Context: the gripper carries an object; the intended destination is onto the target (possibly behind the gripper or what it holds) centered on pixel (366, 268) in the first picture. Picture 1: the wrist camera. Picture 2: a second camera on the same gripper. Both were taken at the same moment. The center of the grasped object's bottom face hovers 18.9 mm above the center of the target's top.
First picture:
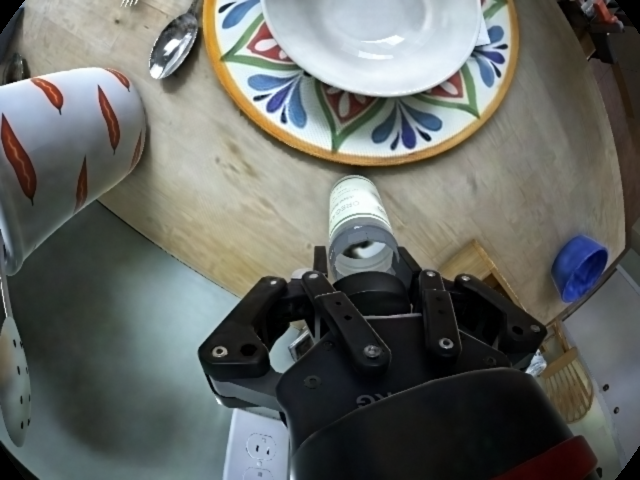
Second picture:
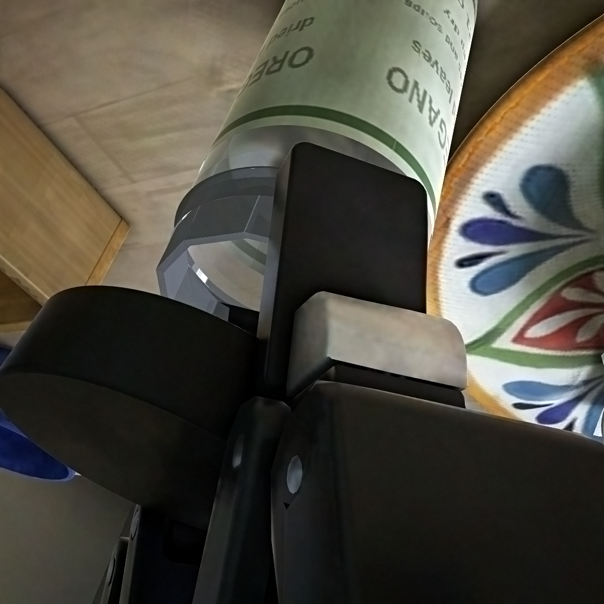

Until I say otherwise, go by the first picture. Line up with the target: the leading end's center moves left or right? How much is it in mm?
Right, 3.7 mm

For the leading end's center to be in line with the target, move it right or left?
Right

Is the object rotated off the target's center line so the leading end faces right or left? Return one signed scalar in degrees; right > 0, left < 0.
-1

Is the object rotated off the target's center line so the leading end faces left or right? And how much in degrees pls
Left, 1°

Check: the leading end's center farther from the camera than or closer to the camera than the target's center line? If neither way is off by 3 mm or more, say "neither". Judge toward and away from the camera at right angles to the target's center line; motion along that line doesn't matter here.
Farther

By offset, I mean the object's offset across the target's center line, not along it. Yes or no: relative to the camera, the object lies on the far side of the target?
Yes

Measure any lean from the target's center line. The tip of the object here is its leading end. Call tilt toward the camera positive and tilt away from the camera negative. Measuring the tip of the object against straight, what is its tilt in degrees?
+5°

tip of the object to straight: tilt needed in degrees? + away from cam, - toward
+5°
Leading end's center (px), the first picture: (365, 300)
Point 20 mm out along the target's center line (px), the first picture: (370, 290)
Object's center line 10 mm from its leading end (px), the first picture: (367, 314)
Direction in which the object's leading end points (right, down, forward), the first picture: [-0.02, -0.62, 0.78]
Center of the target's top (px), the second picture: (276, 319)
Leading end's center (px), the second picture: (192, 389)
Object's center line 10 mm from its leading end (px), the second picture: (163, 446)
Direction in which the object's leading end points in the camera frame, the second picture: [0.34, -0.77, 0.54]
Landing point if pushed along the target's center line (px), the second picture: (230, 293)
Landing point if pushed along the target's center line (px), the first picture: (362, 279)
